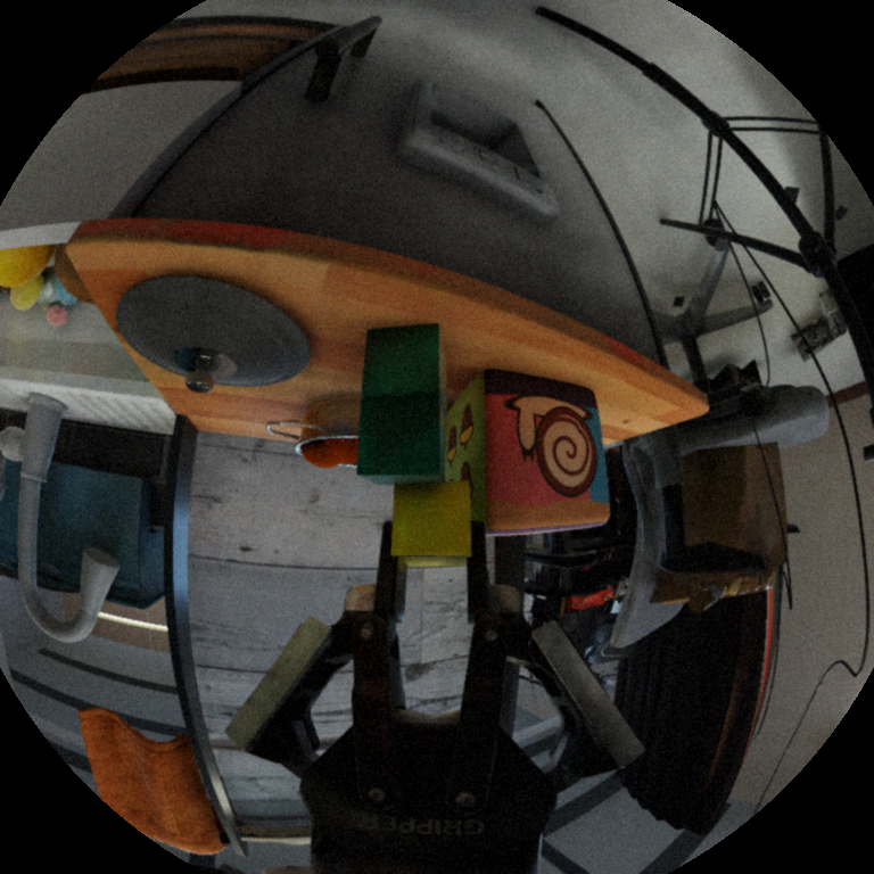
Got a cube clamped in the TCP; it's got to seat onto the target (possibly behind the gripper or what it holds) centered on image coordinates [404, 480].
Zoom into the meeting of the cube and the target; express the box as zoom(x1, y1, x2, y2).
zoom(270, 390, 530, 650)
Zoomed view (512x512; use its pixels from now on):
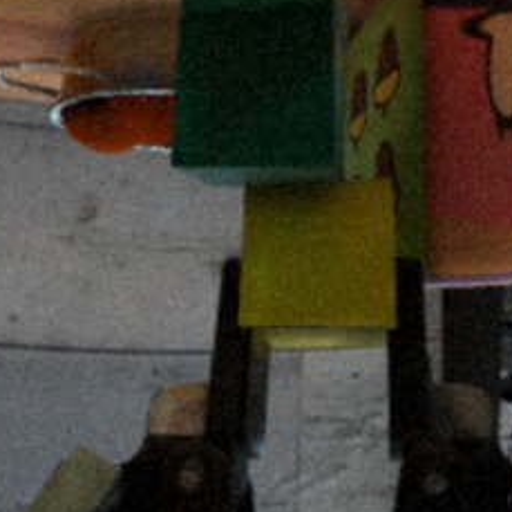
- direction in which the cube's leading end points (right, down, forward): [0.00, -0.88, 0.48]
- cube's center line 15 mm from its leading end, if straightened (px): (325,275)
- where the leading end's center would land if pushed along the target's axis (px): (325,187)

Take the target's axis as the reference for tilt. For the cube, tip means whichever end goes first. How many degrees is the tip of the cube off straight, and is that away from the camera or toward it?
13°, away from the camera

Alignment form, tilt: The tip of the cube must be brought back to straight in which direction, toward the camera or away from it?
The tip must be brought back 13° toward the camera.

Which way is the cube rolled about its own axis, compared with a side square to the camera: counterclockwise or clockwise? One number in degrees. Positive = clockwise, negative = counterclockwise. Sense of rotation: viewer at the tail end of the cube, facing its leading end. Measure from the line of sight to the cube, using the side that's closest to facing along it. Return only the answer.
-6

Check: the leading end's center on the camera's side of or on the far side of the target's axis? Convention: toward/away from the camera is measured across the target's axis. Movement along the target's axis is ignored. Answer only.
far side
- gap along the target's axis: 3.8 mm

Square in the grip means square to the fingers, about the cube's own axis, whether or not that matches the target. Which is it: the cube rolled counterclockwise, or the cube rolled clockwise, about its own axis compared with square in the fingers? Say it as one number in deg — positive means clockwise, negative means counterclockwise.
-2
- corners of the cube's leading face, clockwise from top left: (244,183), (391,177), (393,223), (271,227)

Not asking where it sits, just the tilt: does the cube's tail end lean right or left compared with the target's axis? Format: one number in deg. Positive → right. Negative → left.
-1

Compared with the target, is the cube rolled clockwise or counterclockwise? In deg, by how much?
2° counterclockwise
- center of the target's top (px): (265,178)
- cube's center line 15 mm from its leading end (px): (325,273)
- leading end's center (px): (325,205)
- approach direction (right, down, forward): [0.00, -0.97, 0.26]
